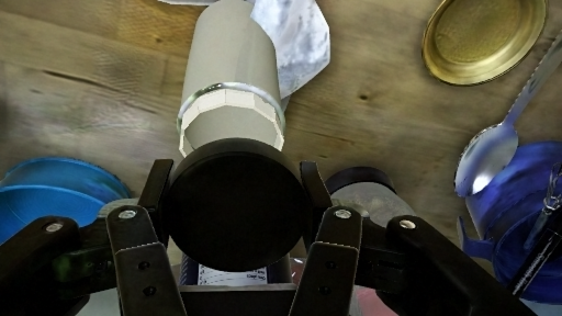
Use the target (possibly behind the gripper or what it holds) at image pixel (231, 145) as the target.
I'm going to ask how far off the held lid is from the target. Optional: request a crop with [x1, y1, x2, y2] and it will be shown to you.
[100, 56, 360, 316]
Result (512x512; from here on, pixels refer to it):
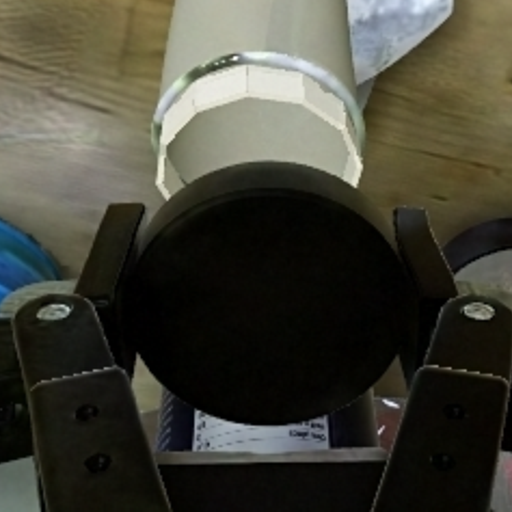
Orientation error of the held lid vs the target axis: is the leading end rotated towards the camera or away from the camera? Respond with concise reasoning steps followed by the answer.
Leading end at [270, 280]
10 mm back along its center line: [270, 308]
If it were straight, that would be at [270, 320]
The difference has a component of 10.5 px towards the camera
At about 3.55 px/mm, that's 10.5 / 3.55 = 3.0 mm
Its tail end leans asin(3.0 / 10) = 17° that way, so its leading end points away from the camera
Final answer: Away
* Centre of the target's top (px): [260, 175]
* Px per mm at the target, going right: 4.6
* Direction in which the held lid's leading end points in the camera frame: [-0.09, -0.43, 0.90]
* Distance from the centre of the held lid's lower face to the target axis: 2.0 mm
